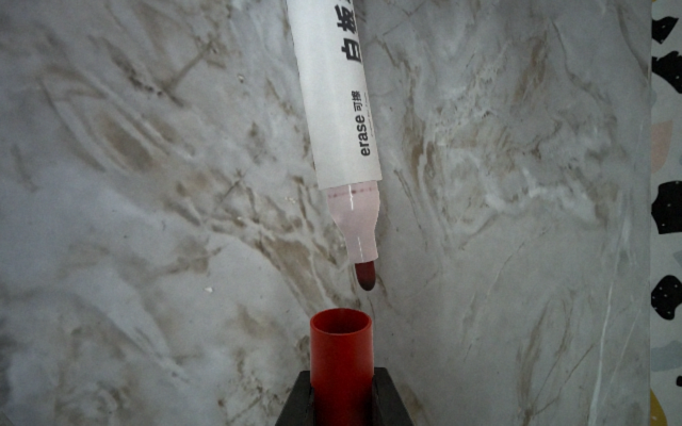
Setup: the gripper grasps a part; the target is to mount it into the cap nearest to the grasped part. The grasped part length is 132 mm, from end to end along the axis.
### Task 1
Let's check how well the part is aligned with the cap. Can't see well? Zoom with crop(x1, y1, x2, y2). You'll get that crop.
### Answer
crop(260, 170, 450, 360)
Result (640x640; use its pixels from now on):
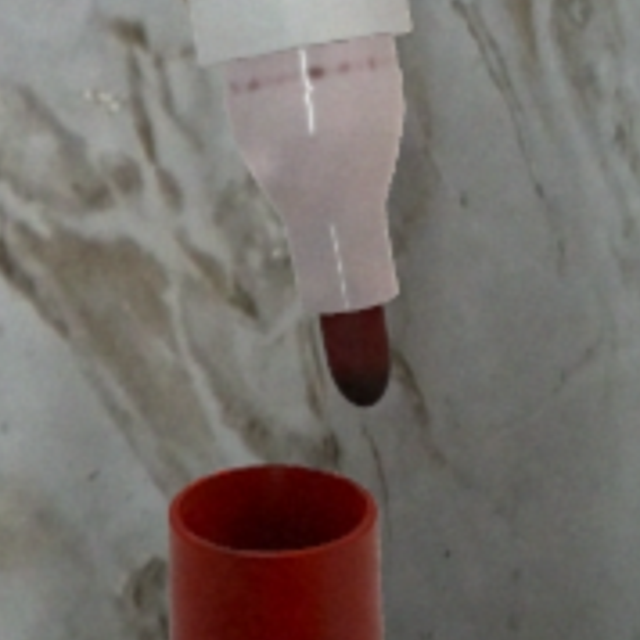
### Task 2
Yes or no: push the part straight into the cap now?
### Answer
No. Swing the part's tail end 9° right and 5° to the near side, pivoting on its leading end. Move the part 7 mm left. Then push it straight in.
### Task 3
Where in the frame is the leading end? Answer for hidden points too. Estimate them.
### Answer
(367, 407)
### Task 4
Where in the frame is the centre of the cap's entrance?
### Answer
(272, 506)
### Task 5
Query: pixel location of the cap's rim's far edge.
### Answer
(275, 468)
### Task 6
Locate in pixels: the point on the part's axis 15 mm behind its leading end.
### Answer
(333, 206)
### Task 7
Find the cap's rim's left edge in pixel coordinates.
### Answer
(181, 505)
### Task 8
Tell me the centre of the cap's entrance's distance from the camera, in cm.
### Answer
9.0 cm
